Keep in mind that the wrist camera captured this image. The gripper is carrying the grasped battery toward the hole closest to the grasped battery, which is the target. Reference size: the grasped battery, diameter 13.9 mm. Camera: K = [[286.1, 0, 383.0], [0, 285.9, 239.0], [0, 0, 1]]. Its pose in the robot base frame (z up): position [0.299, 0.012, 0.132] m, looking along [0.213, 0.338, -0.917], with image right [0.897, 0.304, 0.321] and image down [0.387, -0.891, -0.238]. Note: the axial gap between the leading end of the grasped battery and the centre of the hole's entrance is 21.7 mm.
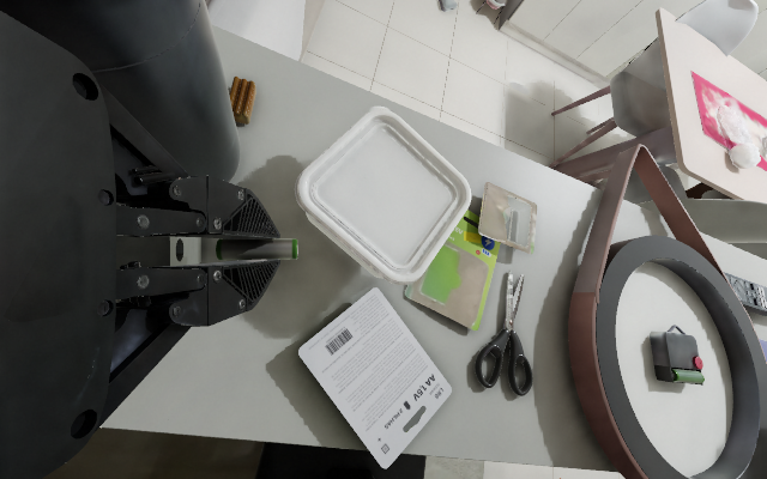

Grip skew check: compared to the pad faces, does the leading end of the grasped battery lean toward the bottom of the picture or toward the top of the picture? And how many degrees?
1° up

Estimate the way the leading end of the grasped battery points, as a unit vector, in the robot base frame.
[-0.92, -0.38, -0.08]

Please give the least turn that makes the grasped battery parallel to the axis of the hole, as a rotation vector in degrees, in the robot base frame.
[-2, 4, 1]

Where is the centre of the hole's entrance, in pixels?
(179, 250)

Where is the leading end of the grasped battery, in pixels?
(216, 249)

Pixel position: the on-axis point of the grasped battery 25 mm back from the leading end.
(258, 249)

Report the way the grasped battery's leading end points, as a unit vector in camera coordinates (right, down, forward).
[-0.97, 0.00, -0.26]

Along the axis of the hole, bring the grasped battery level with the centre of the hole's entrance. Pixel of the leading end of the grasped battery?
(177, 249)

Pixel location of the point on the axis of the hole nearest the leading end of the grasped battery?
(218, 249)
